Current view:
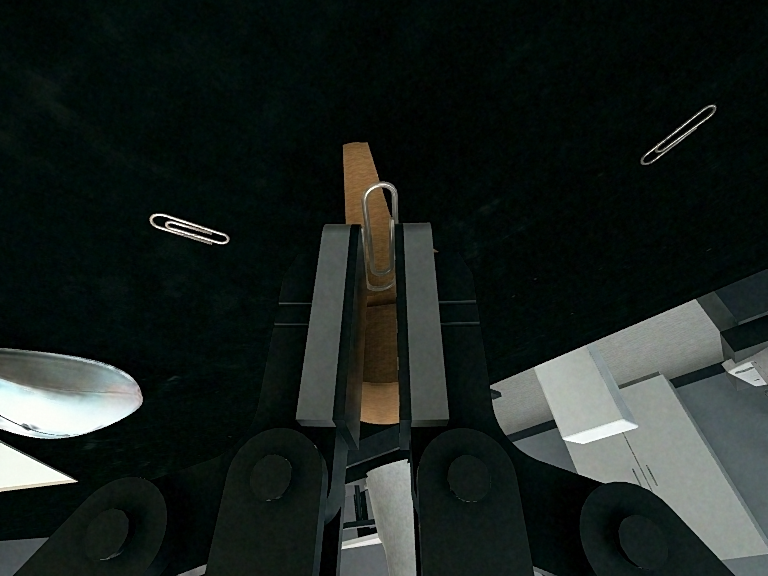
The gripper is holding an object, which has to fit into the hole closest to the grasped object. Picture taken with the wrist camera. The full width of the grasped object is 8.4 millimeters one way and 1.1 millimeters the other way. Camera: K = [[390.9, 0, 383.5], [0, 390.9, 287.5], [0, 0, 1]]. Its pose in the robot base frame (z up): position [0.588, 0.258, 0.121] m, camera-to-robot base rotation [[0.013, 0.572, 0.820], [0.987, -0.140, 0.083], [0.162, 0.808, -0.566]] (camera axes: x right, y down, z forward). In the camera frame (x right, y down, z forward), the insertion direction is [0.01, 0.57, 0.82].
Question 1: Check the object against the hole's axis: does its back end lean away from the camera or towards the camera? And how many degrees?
Away, 5°
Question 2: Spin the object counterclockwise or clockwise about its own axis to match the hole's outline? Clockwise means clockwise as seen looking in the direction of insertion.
Clockwise
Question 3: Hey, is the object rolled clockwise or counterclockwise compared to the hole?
Counterclockwise
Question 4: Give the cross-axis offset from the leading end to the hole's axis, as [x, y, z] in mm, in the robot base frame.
[0.0, 0.3, -2.8]
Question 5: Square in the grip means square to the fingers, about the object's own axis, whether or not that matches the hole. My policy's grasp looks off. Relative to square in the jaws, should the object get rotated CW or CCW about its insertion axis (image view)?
CW
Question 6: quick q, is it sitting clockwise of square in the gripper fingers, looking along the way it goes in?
no
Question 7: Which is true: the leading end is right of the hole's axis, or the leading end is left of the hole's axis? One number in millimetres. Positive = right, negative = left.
0
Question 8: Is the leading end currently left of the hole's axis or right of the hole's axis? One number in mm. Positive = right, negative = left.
0
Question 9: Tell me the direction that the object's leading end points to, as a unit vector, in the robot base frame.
[1.00, 0.01, 0.09]
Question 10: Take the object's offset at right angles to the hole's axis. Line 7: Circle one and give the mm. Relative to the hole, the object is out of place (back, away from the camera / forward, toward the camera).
Forward, toward the camera, 3 mm
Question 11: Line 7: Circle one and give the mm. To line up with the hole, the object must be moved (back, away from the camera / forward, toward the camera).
Back, away from the camera, 3 mm
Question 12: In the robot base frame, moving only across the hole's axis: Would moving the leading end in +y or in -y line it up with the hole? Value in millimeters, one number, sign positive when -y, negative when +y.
0
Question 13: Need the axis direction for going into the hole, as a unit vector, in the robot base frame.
[1.00, 0.00, 0.00]
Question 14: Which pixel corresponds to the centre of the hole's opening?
(382, 299)
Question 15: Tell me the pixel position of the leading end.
(382, 289)
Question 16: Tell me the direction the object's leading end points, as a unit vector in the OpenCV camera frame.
[0.03, 0.64, 0.76]
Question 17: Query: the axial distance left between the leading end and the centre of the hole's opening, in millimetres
8 mm
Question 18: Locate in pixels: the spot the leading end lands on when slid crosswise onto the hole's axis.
(381, 280)
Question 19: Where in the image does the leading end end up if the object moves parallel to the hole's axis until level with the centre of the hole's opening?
(382, 309)
